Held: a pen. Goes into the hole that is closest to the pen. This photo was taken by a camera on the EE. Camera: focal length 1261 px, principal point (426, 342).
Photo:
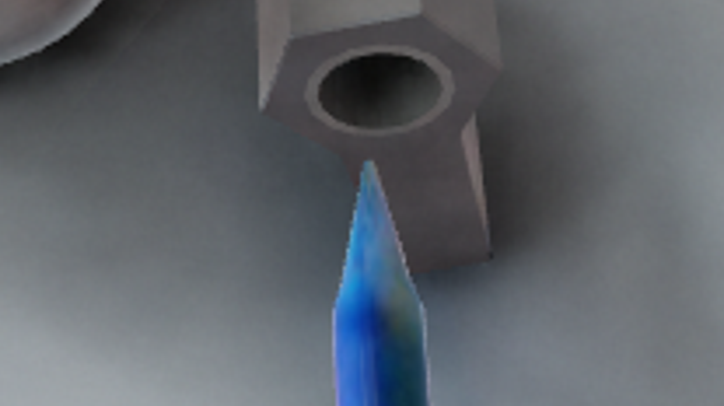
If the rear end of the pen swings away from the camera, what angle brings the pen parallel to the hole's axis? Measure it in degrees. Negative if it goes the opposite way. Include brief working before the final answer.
Leading end at (369, 162)
20 mm back along its center line: (380, 327)
If it were straight, that would be at (380, 326)
The difference has a component of 0.7 px farther from the camera
At about 4.22 px/mm, that's 0.7 / 4.22 = 0.2 mm
Its rear end leans asin(0.2 / 20) = 1° that way, so its leading end points closer to the camera
Answer: -1

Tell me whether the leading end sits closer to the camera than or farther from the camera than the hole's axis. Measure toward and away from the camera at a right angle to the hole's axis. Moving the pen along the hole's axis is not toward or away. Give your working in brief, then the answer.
Leading end at (369, 162), hole at (380, 92)
Gap along the axis ≈ 7.5 mm
Pushed straight in, it lands at (365, 106)
Its miss has a component of 13.0 px farther from the camera
Scale that way ≈ 5.37 px/mm
Offset = 13.0 / 5.37 = 2.4 mm
Answer: Farther

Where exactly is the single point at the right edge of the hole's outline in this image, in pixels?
(442, 88)

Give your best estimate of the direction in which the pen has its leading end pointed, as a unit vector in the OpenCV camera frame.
[-0.08, -0.91, 0.41]

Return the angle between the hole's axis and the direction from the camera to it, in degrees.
54 degrees

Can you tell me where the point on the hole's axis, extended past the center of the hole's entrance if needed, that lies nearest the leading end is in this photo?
(384, 149)
